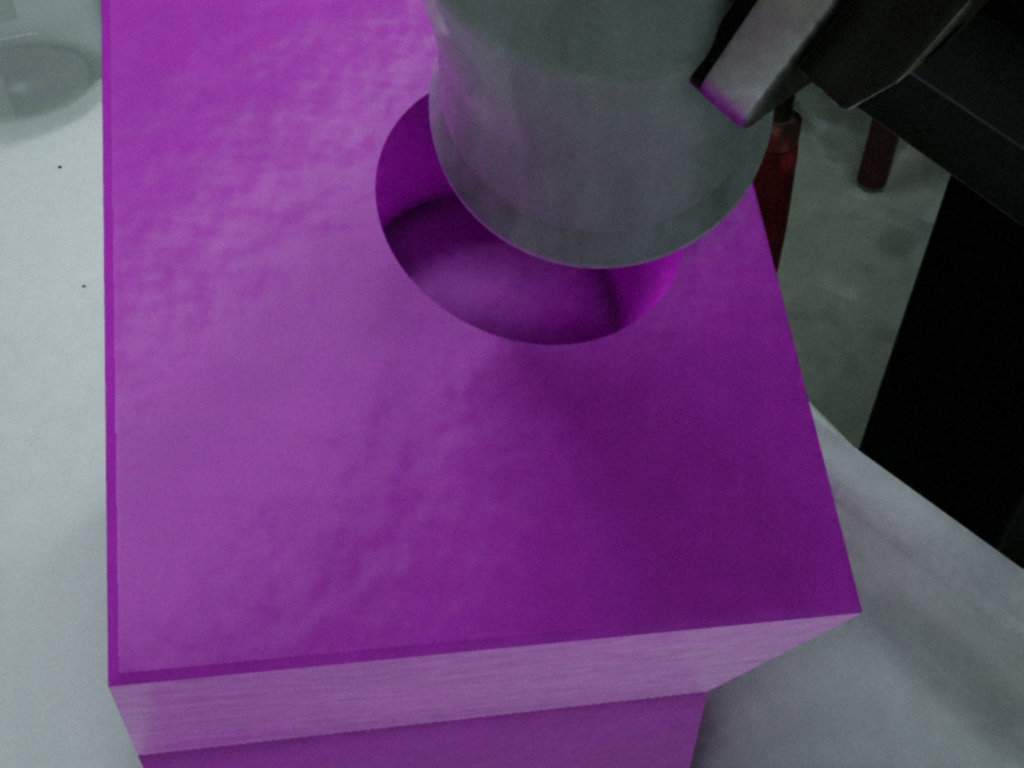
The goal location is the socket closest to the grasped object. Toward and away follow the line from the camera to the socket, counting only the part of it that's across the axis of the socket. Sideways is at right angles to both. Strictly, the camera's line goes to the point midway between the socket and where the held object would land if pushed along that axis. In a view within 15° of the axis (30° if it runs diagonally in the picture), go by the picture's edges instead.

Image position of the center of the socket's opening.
[534, 201]

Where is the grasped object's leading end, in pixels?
[599, 107]

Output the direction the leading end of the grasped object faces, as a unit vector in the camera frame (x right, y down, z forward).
[0.05, 0.18, 0.98]

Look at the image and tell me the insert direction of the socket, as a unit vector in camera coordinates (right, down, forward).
[-0.22, 0.41, 0.89]

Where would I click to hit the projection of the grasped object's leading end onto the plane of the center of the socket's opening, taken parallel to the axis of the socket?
[552, 210]

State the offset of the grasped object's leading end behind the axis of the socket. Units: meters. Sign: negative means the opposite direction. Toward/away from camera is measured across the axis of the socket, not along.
-0.0001

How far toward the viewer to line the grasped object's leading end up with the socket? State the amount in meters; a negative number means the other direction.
-0.0001

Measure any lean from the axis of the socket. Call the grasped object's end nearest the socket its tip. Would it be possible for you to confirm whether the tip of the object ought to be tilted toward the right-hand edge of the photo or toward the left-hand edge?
It ought to be tilted toward the left-hand edge.

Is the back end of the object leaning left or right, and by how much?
Left, 9°

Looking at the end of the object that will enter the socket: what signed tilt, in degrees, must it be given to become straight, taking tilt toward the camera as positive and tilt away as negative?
19°

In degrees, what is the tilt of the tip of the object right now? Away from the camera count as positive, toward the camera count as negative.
+19°
